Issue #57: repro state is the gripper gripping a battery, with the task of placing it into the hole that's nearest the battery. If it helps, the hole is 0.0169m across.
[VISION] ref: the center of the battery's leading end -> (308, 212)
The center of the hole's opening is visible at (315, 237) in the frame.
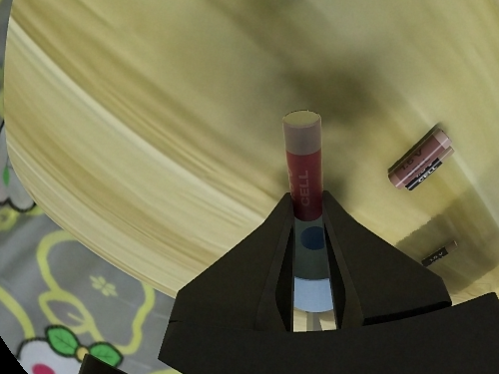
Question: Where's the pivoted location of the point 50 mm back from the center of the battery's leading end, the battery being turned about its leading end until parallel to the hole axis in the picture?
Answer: (302, 118)
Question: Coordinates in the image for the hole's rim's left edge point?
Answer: (299, 238)
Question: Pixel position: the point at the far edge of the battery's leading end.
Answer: (307, 202)
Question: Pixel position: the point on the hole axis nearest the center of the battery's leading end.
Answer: (313, 208)
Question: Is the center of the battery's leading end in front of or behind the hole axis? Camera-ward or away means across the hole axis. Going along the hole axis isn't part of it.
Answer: In front
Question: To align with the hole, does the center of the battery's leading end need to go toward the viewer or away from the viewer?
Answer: Away
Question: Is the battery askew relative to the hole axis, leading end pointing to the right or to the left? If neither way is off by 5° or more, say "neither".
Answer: neither
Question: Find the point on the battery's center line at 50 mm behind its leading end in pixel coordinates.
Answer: (301, 118)
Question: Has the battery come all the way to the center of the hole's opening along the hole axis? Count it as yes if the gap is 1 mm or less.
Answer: No
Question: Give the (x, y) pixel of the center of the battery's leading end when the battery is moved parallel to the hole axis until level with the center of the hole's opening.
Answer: (310, 242)
